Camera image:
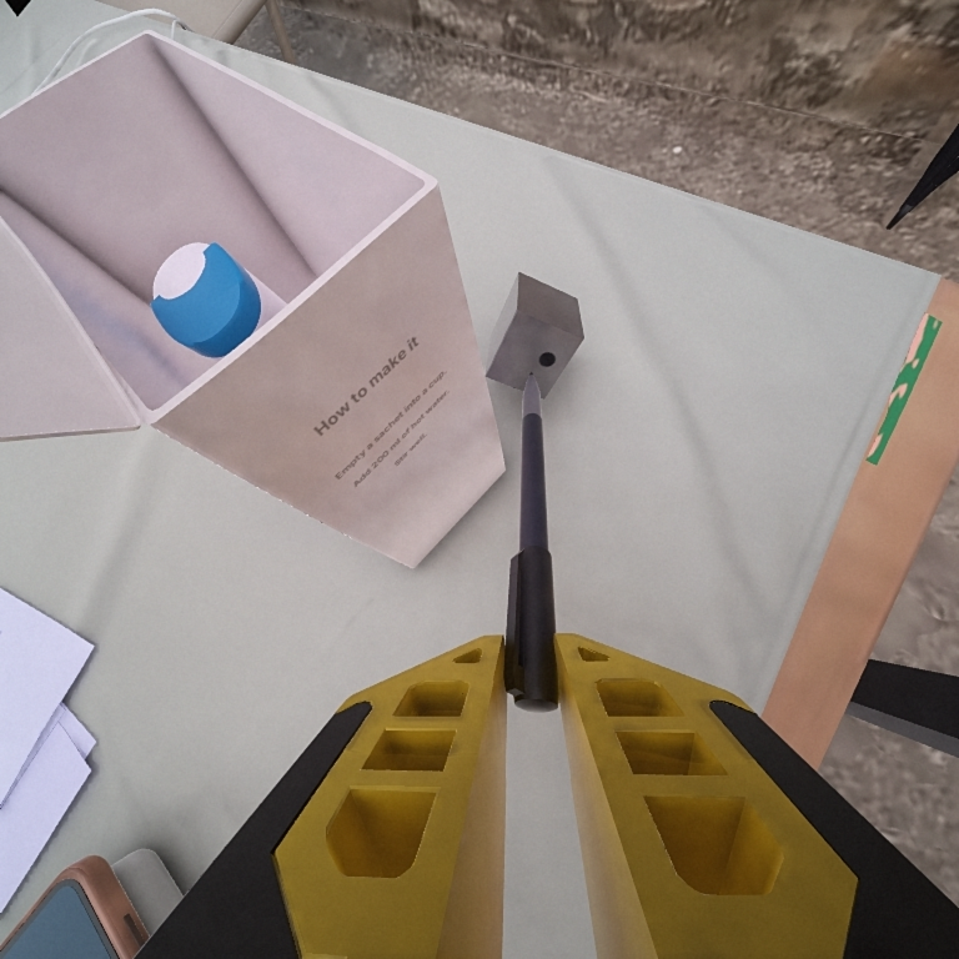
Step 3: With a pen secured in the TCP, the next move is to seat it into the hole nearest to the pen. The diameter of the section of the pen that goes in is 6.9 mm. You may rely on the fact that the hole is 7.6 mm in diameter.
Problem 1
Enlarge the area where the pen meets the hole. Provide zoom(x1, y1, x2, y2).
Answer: zoom(470, 300, 600, 430)
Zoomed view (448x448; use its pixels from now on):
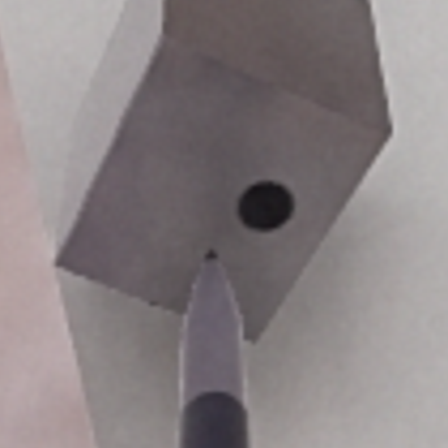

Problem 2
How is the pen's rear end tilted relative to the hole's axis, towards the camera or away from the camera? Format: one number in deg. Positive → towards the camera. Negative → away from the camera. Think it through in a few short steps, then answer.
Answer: If it were straight, the pen would be seen about 34° from end-on
It's seen about 29° from end-on
Its rear end leans 34 - 29 = 5° towards the camera, so its leading end points away from the camera
Final answer: 5

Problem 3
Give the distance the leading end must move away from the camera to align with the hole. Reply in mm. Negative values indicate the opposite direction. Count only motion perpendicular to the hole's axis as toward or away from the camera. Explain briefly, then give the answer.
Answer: Leading end at (211, 251), hole at (265, 207)
Gap along the axis ≈ 1.2 mm
Pushed straight in, it lands at (211, 246)
Its miss has a component of 35.4 px away from the camera
Scale that way ≈ 6.14 px/mm
Offset = 35.4 / 6.14 = 5.8 mm
Final answer: -5.8

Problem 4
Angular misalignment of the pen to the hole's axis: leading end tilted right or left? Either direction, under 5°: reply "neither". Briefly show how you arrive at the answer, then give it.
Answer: Leading end at (211, 251)
30 mm back along its center line: (212, 367)
If it were straight, that would be at (211, 384)
The difference has a component of 1.7 px right
At about 7.77 px/mm, that's 1.7 / 7.77 = 0.2 mm
Its rear end leans asin(0.2 / 30) = 0° that way
Final answer: neither
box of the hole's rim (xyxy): [238, 182, 293, 231]
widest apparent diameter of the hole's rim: 56 px
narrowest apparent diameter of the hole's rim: 48 px
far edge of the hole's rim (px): (265, 230)
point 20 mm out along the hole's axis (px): (269, 291)
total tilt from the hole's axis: 5°
